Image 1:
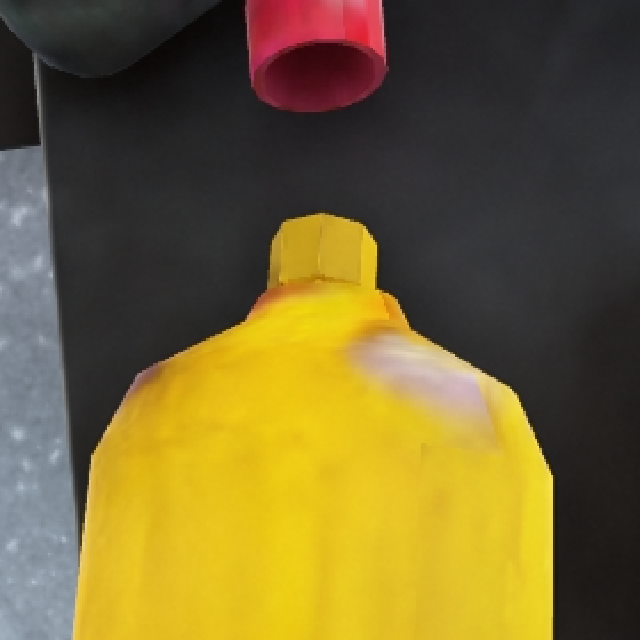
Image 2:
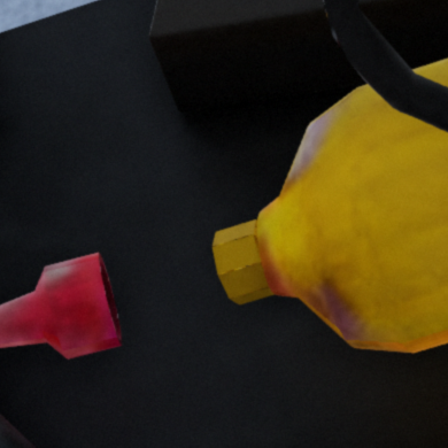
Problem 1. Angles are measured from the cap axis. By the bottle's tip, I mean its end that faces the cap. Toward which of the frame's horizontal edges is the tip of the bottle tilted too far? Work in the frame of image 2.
Toward the bottom edge
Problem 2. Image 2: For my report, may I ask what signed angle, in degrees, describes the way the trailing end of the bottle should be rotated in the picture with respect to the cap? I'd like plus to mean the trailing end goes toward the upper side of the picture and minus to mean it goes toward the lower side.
-4°
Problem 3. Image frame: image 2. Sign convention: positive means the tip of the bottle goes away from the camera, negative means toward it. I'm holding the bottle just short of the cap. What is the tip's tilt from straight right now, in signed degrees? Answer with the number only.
15
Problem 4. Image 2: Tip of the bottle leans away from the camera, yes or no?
Yes
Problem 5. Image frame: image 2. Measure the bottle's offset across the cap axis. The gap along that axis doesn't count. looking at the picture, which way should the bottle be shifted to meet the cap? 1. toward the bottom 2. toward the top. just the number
1
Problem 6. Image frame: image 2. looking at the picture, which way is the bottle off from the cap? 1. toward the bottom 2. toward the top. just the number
2
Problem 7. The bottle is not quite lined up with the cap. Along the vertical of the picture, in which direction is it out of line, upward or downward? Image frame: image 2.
Upward
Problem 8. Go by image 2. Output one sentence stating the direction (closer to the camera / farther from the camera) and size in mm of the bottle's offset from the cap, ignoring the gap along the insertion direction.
The bottle is 2 mm closer to the camera.
